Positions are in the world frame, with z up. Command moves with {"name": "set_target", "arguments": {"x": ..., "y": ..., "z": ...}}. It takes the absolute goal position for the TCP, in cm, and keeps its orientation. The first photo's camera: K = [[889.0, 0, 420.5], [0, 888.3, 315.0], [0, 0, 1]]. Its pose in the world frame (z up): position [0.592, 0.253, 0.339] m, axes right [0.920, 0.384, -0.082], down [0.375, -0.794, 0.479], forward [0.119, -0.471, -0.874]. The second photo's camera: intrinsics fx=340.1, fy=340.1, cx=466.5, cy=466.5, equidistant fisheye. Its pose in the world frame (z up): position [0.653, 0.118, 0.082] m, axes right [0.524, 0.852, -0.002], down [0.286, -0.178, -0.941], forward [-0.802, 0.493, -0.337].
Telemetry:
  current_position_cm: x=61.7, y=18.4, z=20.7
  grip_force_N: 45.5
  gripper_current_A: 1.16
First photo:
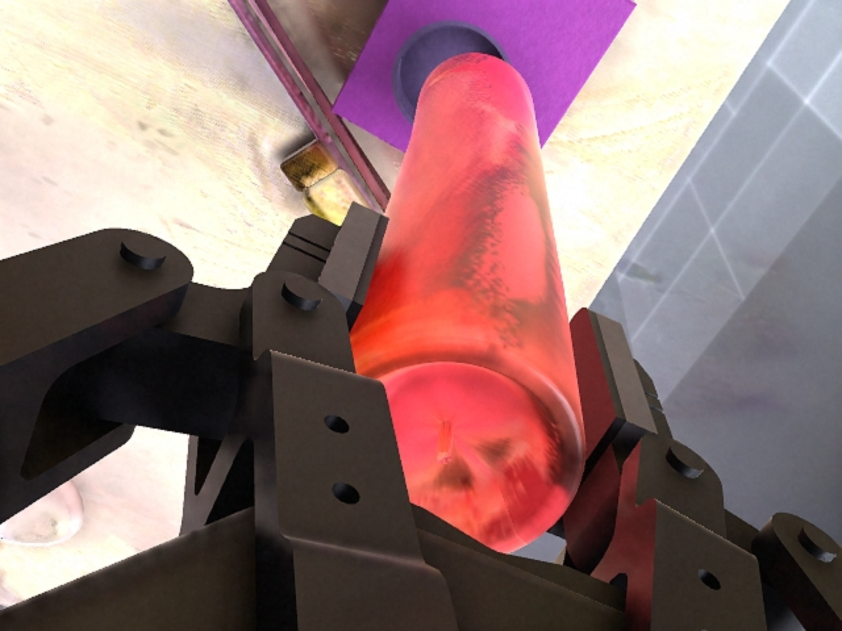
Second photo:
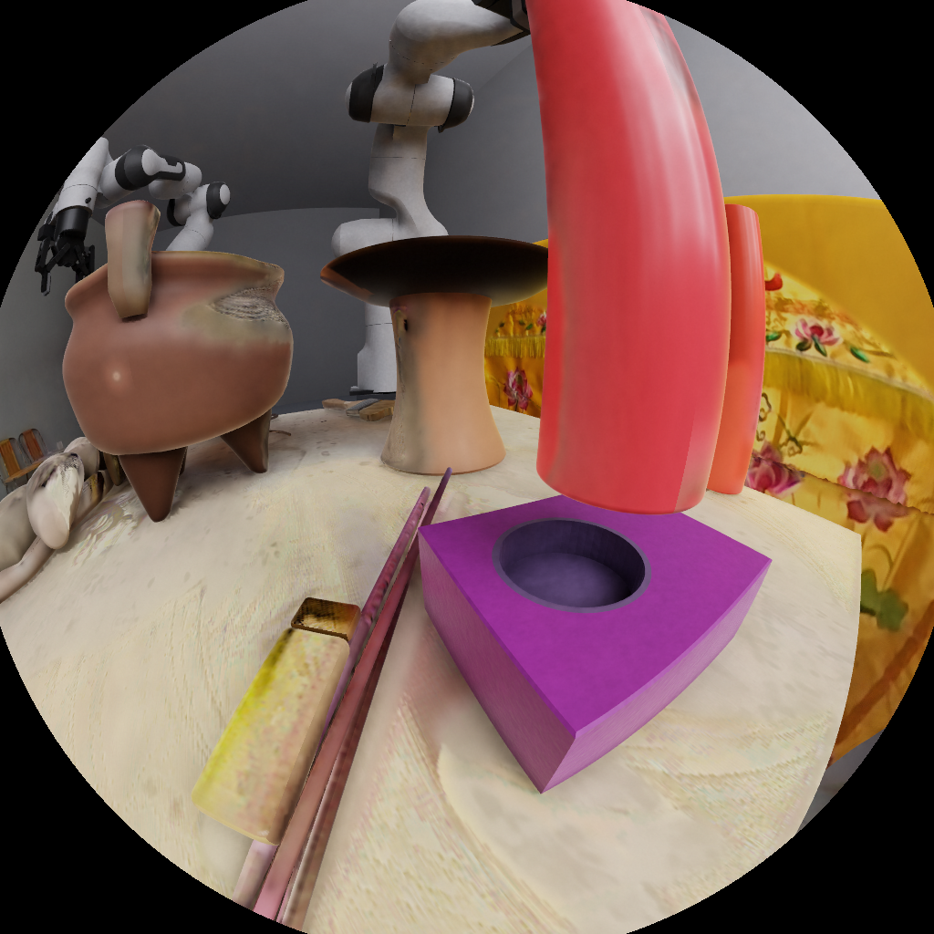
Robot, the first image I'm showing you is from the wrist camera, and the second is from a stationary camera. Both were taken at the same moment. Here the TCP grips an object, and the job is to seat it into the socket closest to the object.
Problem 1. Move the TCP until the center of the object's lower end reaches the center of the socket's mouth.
{"name": "set_target", "arguments": {"x": 60.8, "y": 18.3, "z": 18.3}}
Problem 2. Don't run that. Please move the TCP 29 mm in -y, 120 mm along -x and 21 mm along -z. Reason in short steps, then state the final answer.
Now at x=61.7, y=18.4, z=20.7
Move by x=-12.0, y=-2.9, z=-2.1
x: 61.7 - 12.0 = 49.7
y: 18.4 - 2.9 = 15.5
z: 20.7 - 2.1 = 18.6
=> {"name": "set_target", "arguments": {"x": 49.7, "y": 15.5, "z": 18.6}}
